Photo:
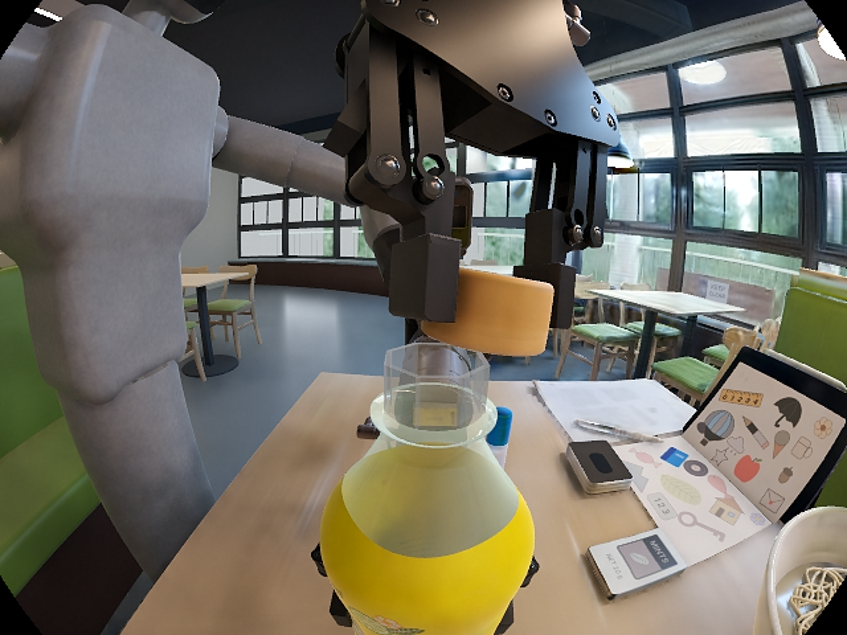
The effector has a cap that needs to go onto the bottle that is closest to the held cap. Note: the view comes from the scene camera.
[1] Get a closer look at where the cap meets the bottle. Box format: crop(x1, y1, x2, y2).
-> crop(310, 170, 590, 450)
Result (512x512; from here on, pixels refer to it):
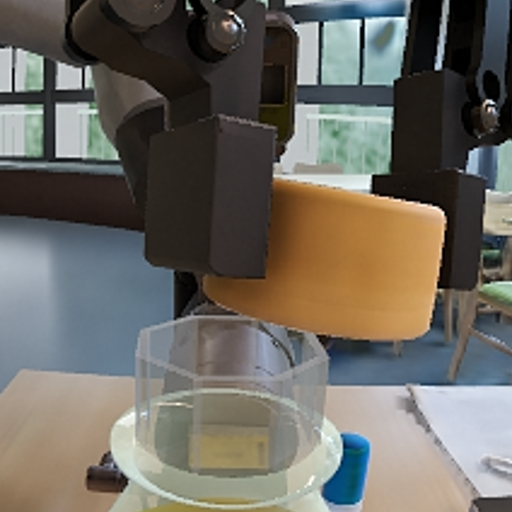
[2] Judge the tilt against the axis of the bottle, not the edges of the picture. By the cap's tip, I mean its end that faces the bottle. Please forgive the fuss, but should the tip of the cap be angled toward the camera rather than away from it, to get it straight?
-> No
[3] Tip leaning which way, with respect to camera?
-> Toward the camera.
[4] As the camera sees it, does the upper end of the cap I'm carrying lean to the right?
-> Yes
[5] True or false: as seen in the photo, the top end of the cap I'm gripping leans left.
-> False
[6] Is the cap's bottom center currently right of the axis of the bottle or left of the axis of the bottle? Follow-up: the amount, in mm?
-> Right, 11.1 mm
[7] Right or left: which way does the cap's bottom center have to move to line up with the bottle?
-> Left
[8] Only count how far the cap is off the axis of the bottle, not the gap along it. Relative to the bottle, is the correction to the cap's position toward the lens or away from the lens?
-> Toward the lens
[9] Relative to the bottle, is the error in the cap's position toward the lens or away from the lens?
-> Away from the lens
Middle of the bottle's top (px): [230, 343]
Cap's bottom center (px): [315, 308]
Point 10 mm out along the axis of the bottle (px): [233, 268]
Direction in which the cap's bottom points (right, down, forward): [-0.15, 0.98, 0.15]
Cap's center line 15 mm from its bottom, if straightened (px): [322, 198]
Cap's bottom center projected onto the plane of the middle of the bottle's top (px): [313, 334]
